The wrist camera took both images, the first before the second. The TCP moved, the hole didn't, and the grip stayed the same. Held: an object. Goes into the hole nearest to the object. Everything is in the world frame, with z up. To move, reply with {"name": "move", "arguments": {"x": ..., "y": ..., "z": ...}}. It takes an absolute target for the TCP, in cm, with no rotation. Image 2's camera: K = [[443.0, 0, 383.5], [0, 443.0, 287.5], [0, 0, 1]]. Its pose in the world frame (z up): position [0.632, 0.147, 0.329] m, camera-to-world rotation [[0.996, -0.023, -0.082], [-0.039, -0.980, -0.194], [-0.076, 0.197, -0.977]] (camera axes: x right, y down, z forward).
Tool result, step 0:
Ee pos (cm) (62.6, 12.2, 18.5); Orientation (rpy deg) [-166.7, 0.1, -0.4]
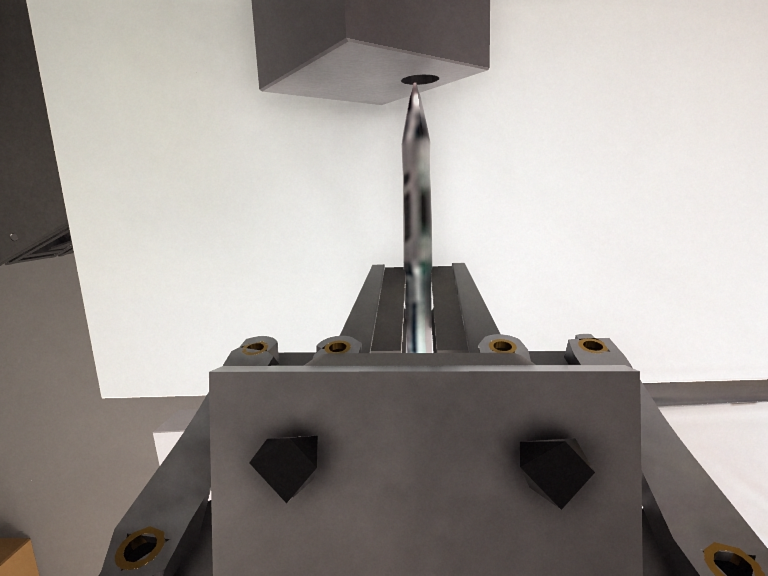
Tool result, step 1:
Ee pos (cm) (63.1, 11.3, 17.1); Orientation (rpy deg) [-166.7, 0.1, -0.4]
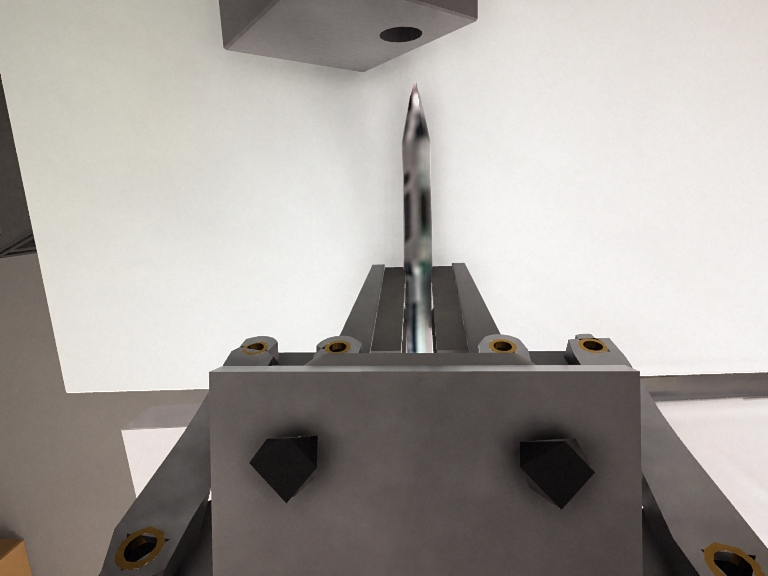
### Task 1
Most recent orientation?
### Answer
[-166.7, 0.1, -0.4]
